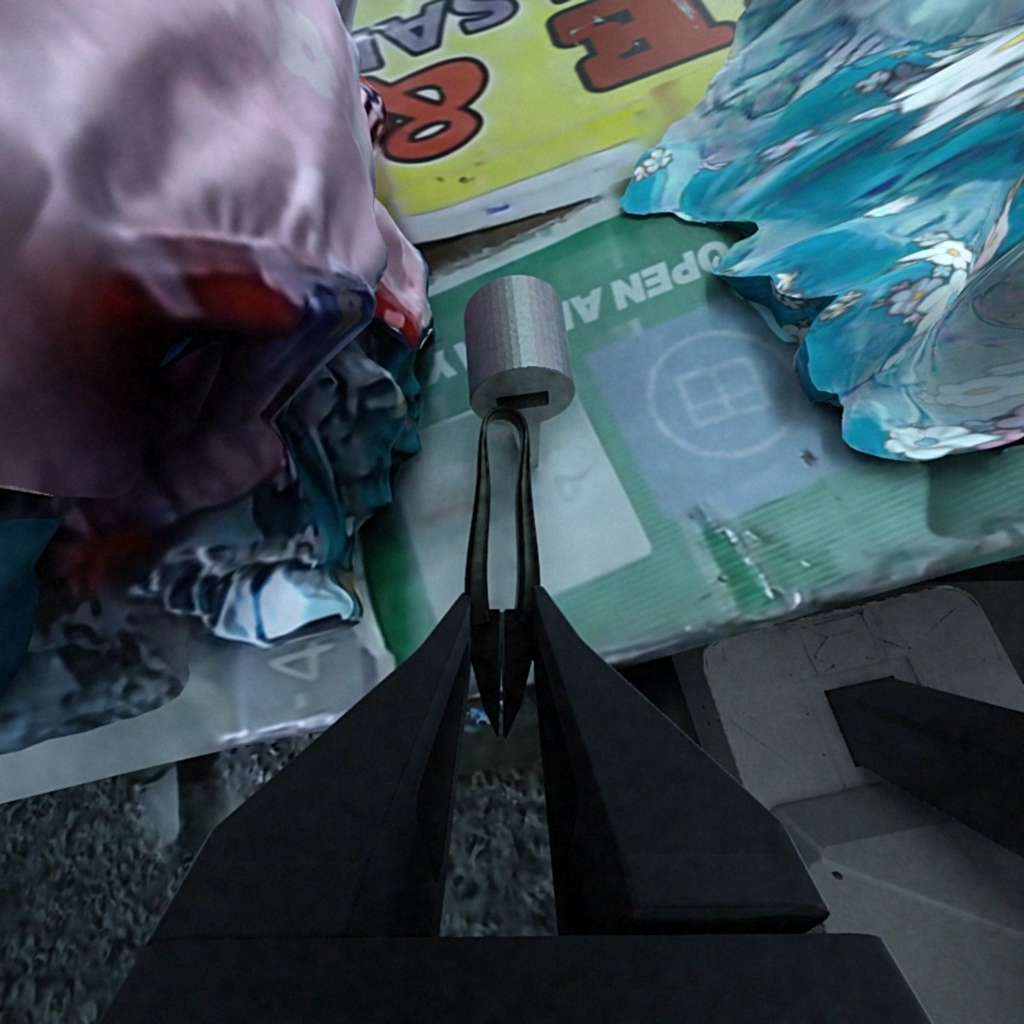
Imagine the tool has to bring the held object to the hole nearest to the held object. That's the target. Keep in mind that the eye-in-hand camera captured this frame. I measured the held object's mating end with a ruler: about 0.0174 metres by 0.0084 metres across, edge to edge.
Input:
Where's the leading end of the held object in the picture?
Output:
(503, 410)

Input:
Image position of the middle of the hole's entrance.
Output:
(522, 401)

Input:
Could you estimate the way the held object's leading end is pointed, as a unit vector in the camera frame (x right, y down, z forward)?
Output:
[0.00, -0.97, 0.23]

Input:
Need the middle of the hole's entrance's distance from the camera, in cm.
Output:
13.0 cm

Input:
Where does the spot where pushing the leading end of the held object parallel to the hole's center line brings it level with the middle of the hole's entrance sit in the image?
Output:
(503, 406)

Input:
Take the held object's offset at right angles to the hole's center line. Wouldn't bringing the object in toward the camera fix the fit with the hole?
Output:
Yes

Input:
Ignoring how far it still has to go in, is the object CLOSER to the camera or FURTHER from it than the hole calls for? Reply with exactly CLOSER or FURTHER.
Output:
FURTHER

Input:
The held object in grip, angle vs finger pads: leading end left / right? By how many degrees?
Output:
0°

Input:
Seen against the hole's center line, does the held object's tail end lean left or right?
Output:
left

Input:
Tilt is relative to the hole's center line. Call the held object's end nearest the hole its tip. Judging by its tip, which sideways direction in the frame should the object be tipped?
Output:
Left

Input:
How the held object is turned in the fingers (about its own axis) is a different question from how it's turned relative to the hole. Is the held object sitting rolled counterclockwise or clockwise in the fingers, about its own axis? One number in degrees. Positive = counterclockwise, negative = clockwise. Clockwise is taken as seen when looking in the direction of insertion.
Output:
-10

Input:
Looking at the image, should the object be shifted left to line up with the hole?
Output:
No

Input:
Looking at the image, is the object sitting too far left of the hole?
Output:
Yes

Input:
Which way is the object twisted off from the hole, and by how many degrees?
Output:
Clockwise, 17°

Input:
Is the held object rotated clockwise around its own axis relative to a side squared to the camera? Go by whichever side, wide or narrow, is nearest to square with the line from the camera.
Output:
yes

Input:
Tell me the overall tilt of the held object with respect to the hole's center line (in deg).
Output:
5°
